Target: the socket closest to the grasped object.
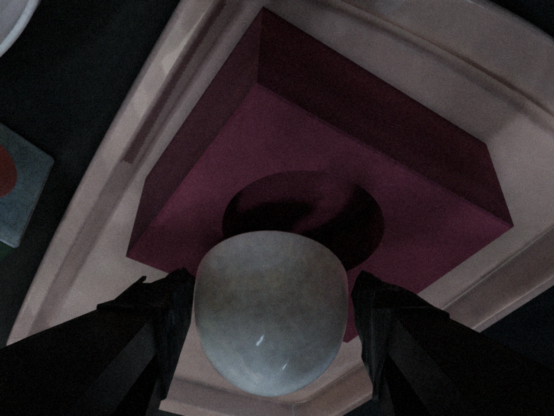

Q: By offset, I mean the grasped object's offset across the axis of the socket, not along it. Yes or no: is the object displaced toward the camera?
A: No

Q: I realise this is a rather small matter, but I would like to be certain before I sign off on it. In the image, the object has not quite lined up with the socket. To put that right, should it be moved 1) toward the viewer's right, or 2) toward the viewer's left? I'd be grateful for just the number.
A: 1

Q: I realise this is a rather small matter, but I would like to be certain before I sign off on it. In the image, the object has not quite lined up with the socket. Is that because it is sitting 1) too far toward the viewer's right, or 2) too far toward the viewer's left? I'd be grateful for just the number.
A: 2

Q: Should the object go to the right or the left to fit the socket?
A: It should go to the right.

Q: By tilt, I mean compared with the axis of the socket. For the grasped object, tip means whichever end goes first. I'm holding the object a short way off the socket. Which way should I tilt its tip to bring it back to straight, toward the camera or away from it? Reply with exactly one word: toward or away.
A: toward

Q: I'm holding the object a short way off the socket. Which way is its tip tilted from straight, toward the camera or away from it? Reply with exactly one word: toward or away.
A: away

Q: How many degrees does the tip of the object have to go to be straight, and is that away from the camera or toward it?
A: 2°, toward the camera
